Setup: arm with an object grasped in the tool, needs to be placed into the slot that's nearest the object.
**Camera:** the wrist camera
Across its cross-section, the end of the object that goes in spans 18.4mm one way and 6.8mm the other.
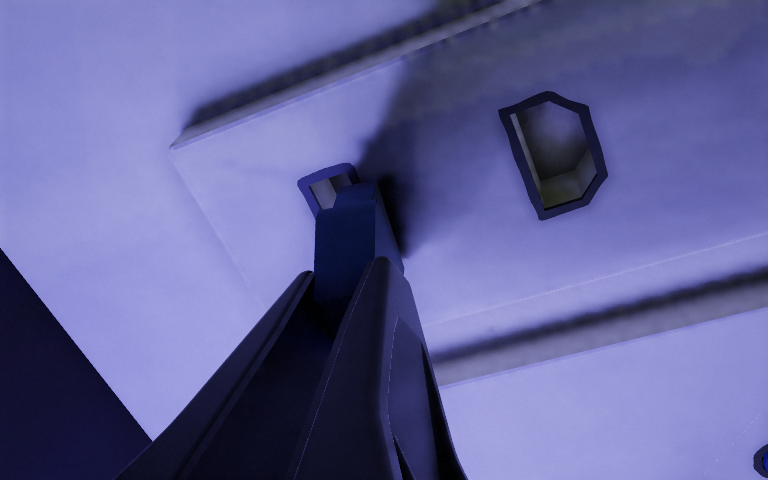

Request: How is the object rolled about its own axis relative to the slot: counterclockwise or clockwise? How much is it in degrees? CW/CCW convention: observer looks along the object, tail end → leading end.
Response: 8 degrees clockwise

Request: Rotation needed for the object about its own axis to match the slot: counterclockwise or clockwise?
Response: Counterclockwise

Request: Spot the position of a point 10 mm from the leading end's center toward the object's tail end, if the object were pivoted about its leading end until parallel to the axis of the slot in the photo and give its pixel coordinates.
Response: (364, 260)

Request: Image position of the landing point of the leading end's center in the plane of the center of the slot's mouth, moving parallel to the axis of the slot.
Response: (374, 223)

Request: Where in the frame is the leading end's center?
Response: (372, 229)

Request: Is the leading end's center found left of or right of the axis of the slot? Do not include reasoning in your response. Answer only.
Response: Right

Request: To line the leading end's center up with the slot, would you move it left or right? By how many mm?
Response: 4.0 mm left

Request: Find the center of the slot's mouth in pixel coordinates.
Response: (350, 224)

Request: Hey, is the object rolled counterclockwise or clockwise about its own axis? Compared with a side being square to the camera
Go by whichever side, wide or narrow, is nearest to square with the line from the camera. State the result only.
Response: Counterclockwise

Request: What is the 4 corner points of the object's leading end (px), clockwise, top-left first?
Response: (338, 187), (376, 179), (404, 269), (369, 275)

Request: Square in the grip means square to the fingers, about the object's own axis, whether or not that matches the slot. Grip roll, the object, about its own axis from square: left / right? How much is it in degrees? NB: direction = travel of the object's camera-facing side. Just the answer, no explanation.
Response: 1 degree right

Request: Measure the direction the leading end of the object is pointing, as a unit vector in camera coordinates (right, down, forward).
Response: [0.10, -0.54, 0.84]

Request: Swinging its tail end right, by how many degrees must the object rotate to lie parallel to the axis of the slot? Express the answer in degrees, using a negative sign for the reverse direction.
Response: -1

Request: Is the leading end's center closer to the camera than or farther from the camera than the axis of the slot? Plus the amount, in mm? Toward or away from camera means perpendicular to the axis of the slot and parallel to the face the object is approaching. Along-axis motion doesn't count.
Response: 1.7 mm closer

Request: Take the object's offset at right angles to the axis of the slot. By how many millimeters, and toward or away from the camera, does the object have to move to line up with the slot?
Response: 1.7 mm away from the camera.

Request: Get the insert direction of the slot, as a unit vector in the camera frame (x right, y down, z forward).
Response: [0.11, -0.52, 0.85]
